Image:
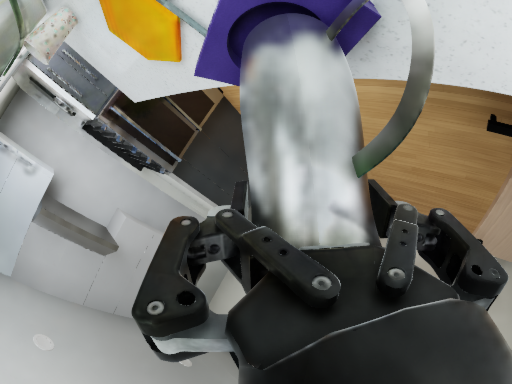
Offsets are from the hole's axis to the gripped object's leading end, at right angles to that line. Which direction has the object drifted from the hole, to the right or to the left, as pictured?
It has drifted to the right.
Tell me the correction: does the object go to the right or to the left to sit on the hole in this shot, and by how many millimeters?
To the left, 9.5 millimeters
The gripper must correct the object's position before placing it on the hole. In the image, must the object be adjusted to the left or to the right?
To the left
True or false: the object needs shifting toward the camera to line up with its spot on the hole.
True
